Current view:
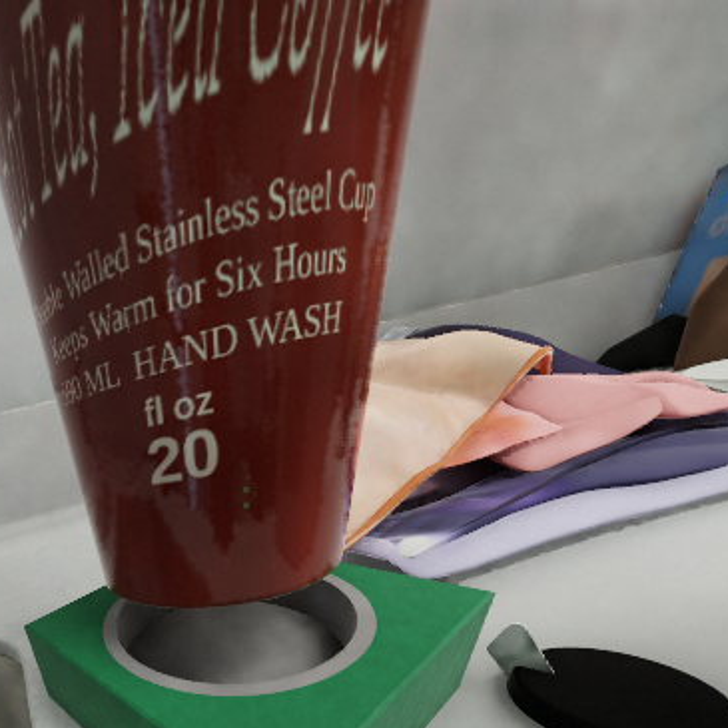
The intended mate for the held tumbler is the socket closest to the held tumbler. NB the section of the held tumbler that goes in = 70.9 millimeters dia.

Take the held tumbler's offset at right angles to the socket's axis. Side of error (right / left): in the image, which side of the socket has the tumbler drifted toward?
Left
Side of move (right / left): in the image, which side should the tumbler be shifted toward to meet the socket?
Right
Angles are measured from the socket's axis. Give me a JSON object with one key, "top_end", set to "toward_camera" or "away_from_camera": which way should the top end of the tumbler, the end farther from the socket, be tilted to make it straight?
{"top_end": "toward_camera"}
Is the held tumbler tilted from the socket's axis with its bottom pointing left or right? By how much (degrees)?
1.3° right
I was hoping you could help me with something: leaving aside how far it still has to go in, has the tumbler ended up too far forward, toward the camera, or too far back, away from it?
back
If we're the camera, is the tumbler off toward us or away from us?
away from us
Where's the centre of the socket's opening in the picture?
(225, 610)
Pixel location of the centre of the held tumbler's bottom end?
(213, 564)
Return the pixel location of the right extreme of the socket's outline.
(352, 604)
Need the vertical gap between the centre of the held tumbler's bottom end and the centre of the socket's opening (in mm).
15.0
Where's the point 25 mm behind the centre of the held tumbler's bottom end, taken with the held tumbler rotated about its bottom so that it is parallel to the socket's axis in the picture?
(209, 482)
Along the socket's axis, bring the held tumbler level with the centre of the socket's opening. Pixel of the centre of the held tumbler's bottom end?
(215, 606)
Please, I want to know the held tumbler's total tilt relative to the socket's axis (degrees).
5.9
